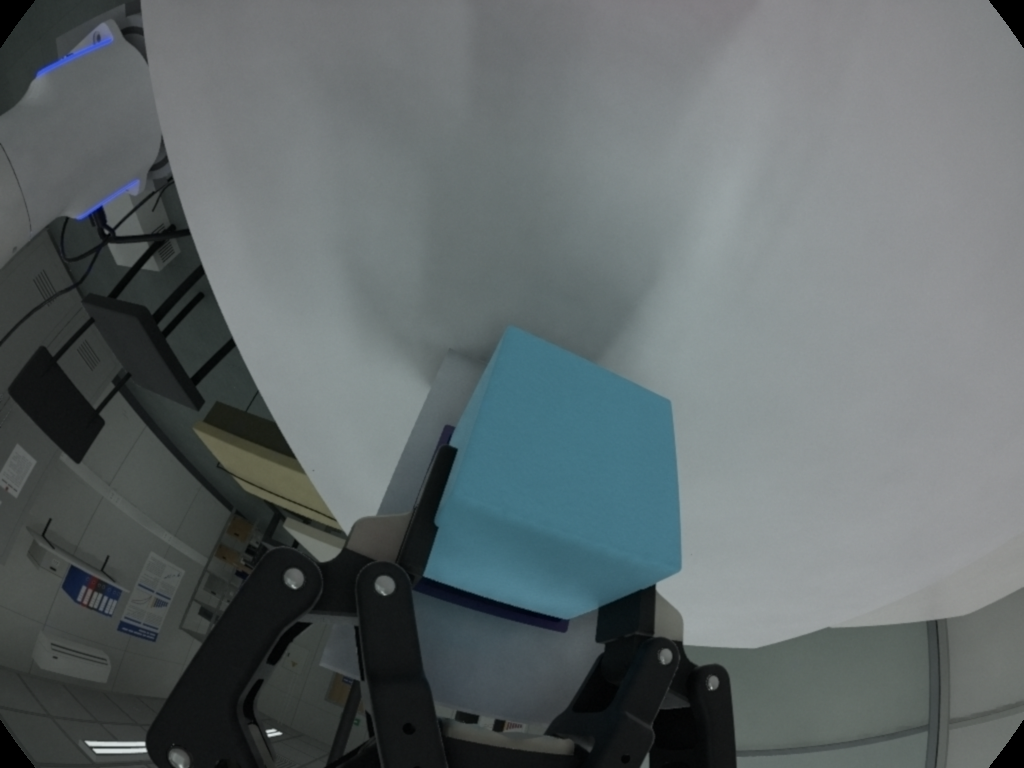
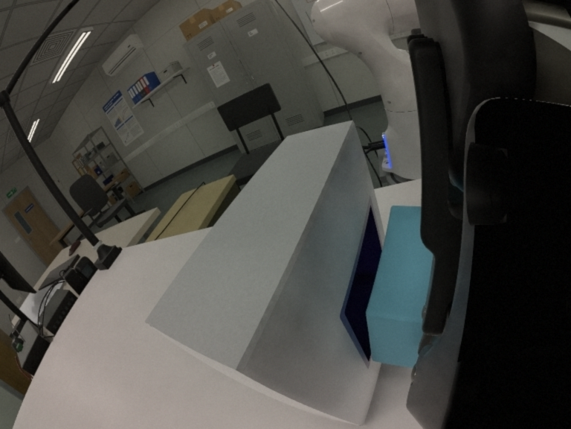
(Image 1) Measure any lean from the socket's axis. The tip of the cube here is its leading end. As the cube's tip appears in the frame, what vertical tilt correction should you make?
Tip tilted up
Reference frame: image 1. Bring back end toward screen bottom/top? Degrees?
Toward screen bottom, 5°
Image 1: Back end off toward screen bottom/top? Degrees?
Toward screen top, 5°
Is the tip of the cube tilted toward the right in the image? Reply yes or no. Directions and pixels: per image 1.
no
